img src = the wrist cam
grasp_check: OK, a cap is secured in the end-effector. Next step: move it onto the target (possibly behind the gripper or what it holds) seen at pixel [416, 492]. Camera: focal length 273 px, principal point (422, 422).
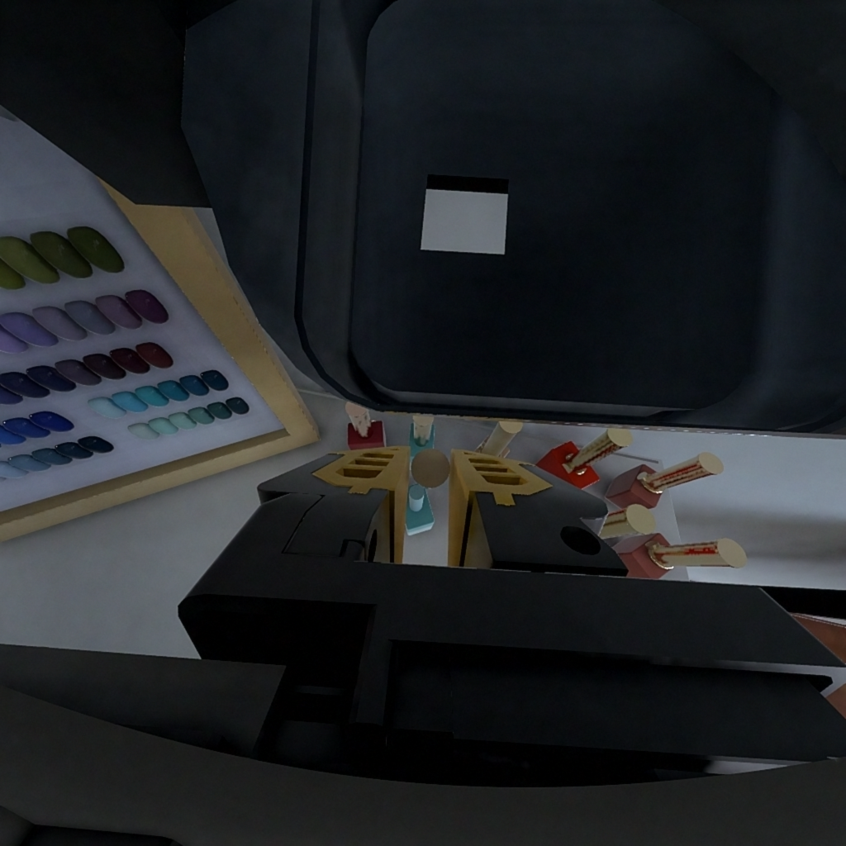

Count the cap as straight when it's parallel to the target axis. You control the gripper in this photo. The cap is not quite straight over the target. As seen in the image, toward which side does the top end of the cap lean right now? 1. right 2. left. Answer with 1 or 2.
2

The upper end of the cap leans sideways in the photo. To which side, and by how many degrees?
Left, 2°

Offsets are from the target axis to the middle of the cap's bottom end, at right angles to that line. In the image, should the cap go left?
Yes

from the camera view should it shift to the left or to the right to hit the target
to the left

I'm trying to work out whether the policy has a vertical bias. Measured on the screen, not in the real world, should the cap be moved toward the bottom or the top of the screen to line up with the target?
Bottom

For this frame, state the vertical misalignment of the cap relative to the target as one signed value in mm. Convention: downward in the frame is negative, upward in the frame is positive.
+1 mm

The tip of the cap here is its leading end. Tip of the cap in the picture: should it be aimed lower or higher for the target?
lower

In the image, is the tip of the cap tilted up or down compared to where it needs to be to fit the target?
up
